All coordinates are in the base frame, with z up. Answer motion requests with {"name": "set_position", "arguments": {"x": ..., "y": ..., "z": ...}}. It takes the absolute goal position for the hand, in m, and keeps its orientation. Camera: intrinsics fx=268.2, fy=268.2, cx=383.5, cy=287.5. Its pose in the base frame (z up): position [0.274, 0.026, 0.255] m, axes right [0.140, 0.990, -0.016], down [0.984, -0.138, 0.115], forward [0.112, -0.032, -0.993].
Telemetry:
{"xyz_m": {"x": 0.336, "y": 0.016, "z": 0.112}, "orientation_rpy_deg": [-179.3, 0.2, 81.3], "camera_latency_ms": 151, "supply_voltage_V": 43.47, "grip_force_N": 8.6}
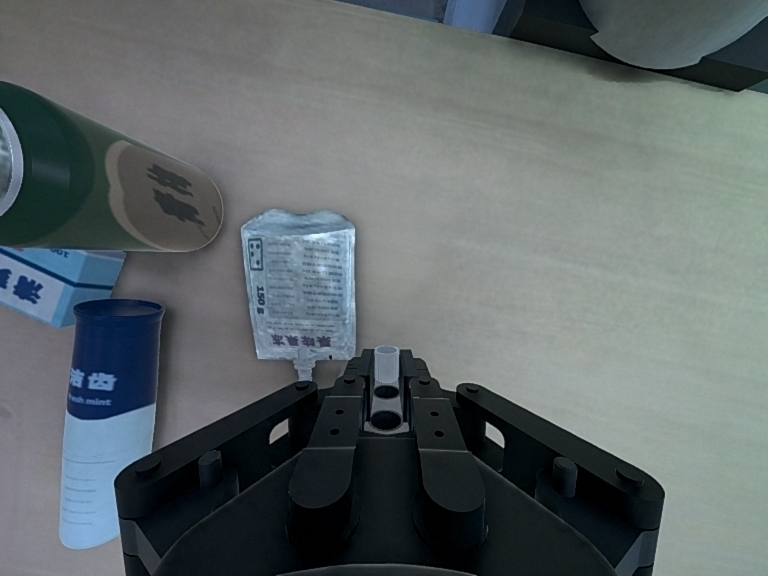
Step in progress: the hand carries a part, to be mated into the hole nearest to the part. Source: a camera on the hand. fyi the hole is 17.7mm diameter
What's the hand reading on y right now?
0.016 m
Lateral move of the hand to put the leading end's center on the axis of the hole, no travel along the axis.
{"name": "set_position", "arguments": {"x": 0.336, "y": 0.016, "z": 0.116}}
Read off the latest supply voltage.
43.47 V
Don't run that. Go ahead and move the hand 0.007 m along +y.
{"name": "set_position", "arguments": {"x": 0.336, "y": 0.023, "z": 0.112}}
